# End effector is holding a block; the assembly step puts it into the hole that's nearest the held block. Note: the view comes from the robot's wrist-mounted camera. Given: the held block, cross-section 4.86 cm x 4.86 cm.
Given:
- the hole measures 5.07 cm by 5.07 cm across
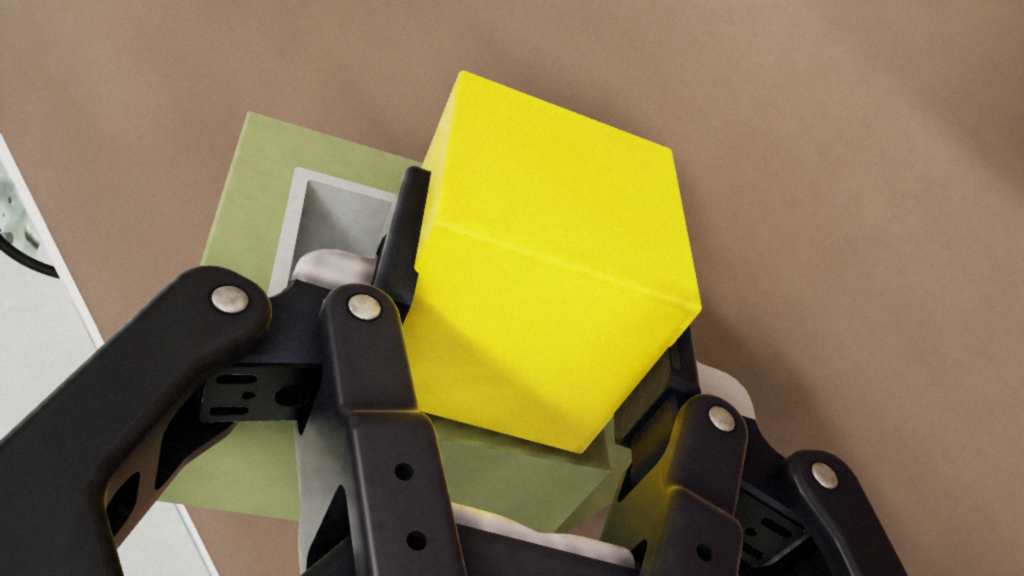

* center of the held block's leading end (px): [481, 339]
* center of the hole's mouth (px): [403, 276]
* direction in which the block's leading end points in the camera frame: [-0.38, 0.66, 0.65]
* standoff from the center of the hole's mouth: 1.8 mm
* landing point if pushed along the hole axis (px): [478, 344]

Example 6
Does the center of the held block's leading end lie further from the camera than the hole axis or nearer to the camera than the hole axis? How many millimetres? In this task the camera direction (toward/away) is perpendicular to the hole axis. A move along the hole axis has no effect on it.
8.4 mm nearer

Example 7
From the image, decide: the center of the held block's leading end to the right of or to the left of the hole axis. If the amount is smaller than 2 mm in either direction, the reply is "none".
right

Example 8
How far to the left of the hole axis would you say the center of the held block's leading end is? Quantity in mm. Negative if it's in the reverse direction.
-22.6

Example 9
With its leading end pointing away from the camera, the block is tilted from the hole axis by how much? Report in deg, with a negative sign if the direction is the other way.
0.5

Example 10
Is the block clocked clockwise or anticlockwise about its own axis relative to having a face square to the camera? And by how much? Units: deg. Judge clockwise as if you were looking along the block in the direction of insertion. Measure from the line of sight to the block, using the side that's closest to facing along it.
18.3° anticlockwise

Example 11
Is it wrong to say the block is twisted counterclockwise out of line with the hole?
Yes

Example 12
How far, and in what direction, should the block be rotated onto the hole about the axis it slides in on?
5.5 degrees counterclockwise

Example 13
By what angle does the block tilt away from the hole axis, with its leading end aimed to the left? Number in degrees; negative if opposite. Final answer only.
-0.8

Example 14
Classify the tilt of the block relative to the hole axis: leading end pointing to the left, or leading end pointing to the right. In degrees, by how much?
0.8° right

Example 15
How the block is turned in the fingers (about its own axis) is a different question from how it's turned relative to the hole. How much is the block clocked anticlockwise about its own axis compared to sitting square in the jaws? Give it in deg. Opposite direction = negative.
1.3
